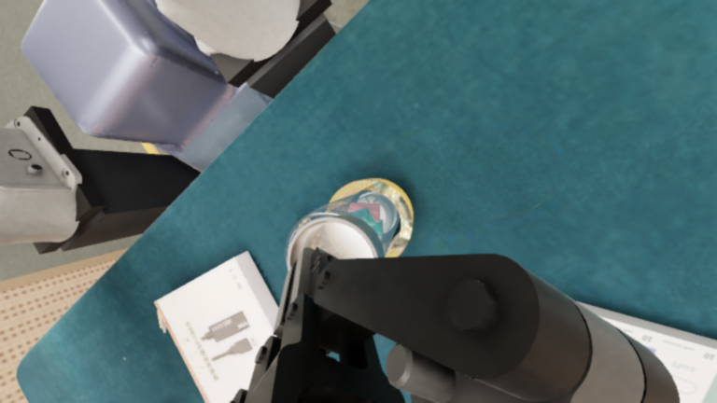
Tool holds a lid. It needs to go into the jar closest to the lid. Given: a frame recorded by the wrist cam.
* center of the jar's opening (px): (327, 257)
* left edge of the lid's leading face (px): (308, 251)
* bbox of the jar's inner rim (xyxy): [289, 216, 369, 298]
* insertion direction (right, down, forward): [0.23, -0.11, 0.97]
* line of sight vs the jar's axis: 27 deg
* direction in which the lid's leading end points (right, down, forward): [0.28, -0.07, 0.96]
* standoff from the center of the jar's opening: 10 mm
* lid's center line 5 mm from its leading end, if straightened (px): (342, 257)
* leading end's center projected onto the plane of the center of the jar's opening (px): (349, 249)
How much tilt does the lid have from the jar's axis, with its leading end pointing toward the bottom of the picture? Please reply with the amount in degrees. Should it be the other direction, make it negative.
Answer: 2
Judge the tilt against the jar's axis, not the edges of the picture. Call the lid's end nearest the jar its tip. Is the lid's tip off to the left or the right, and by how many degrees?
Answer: The right, 3°
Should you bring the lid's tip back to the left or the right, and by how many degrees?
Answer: The left, 3°
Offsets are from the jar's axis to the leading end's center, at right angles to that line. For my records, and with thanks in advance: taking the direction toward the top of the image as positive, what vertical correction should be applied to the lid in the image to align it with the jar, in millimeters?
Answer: -6 mm
